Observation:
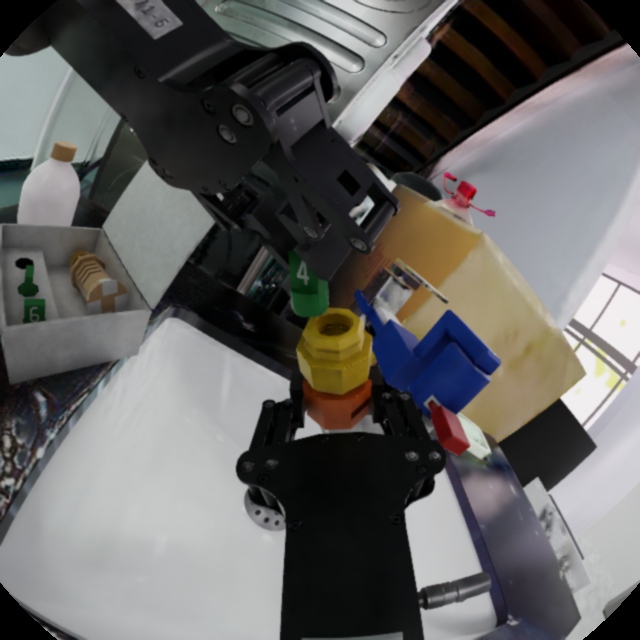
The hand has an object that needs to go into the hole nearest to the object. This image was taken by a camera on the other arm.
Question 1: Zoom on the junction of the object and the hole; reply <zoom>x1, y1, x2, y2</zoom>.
<zoom>230, 260, 370, 400</zoom>
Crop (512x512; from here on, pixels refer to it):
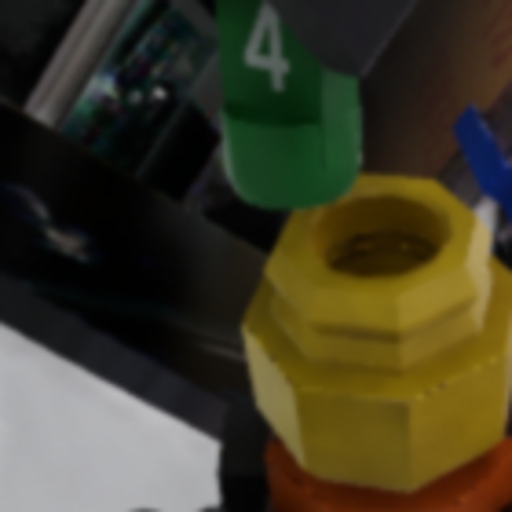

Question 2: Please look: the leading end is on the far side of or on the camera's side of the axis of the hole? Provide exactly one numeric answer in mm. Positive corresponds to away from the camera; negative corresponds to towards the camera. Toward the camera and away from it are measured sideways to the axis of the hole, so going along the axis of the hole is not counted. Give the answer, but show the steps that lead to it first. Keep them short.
Leading end at (295, 185), hole at (377, 230)
Gap along the axis ≈ 9.4 mm
Pushed straight in, it lands at (302, 246)
Its miss has a component of 8.6 px towards the camera
Scale that way ≈ 4.78 px/mm
Offset = 8.6 / 4.78 = 1.8 mm
So: -1.8

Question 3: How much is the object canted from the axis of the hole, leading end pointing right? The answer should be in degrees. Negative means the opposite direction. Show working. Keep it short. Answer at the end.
Leading end at (295, 185)
20 mm back along its center line: (285, 27)
If it were straight, that would be at (277, 40)
The difference has a component of 8.3 px right
At about 8.81 px/mm, that's 8.3 / 8.81 = 0.9 mm
Its tail end leans asin(0.9 / 20) = 3° that way, so its leading end points left
So: -3

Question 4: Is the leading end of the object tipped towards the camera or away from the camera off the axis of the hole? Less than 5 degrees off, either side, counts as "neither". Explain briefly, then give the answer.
Leading end at (295, 185)
20 mm back along its center line: (285, 27)
If it were straight, that would be at (277, 40)
The difference has a component of 14.2 px away from the camera
At about 3.89 px/mm, that's 14.2 / 3.89 = 3.7 mm
Its tail end leans asin(3.7 / 20) = 11° that way, so its leading end points towards the camera
So: Towards
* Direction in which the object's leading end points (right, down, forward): [0.04, 0.90, 0.44]
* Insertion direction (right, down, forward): [0.08, 0.80, 0.60]
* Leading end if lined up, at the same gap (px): (373, 169)
